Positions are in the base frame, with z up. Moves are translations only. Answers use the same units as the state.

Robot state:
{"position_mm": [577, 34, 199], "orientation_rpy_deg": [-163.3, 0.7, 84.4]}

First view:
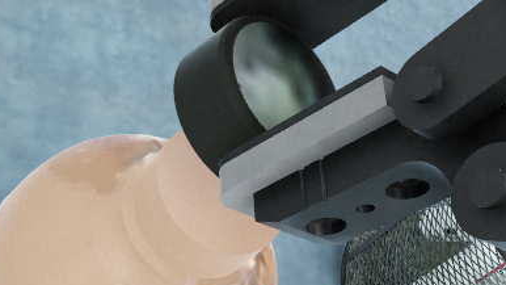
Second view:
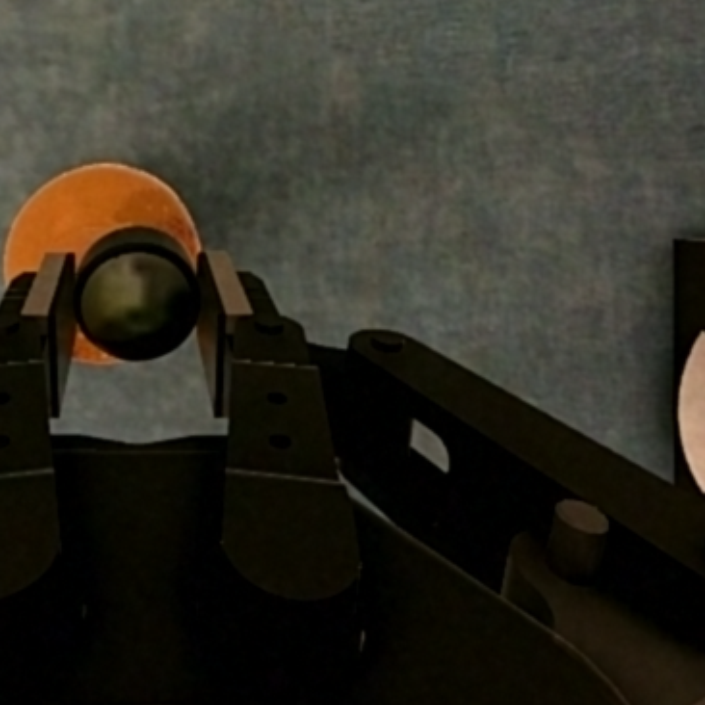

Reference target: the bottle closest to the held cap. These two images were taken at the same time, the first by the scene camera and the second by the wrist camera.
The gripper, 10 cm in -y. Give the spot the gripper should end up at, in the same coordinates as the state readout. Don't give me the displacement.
[577, -66, 199]
